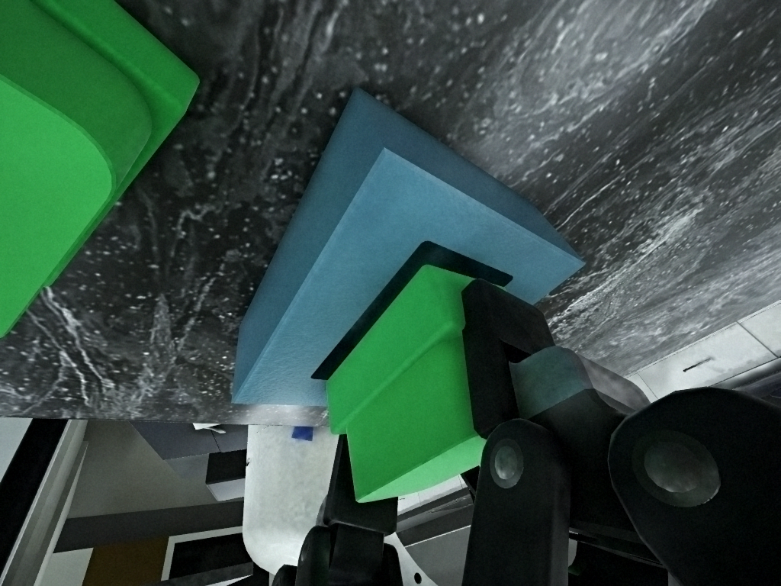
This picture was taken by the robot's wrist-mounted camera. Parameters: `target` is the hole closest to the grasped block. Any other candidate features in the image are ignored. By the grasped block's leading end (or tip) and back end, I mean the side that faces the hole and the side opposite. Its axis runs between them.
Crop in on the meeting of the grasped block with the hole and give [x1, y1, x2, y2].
[210, 130, 650, 570]
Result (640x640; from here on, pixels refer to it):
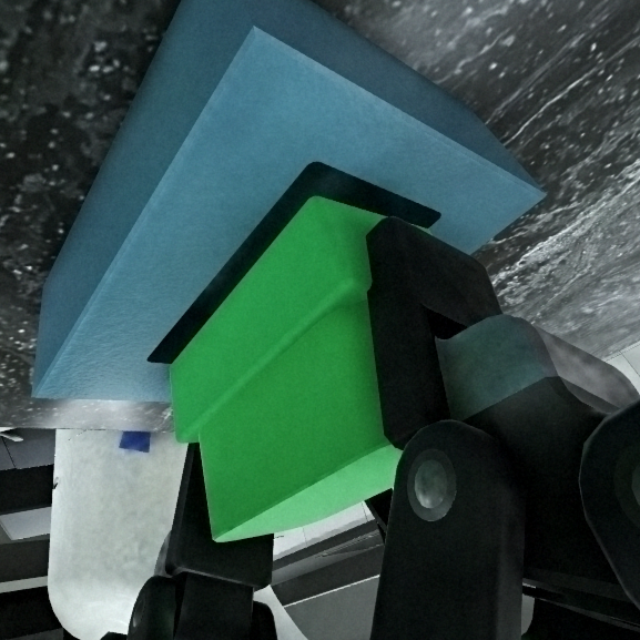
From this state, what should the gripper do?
Twist the grasped block 2.6° clockwise, as seen from its back end. Shift the grasped block 3.8 mm toward the camera. Then push it straight in.
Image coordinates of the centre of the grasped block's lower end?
(286, 305)
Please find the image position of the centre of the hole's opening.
(281, 294)
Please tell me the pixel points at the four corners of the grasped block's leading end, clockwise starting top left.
(312, 193), (431, 228), (270, 371), (167, 368)
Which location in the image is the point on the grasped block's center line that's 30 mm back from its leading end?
(327, 442)
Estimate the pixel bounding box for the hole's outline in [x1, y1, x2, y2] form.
[144, 158, 444, 371]
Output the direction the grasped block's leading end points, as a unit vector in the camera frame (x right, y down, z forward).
[-0.22, -0.75, 0.62]
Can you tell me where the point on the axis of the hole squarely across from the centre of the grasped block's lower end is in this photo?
(281, 297)
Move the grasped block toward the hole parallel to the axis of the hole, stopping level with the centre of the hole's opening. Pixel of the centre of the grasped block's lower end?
(285, 302)
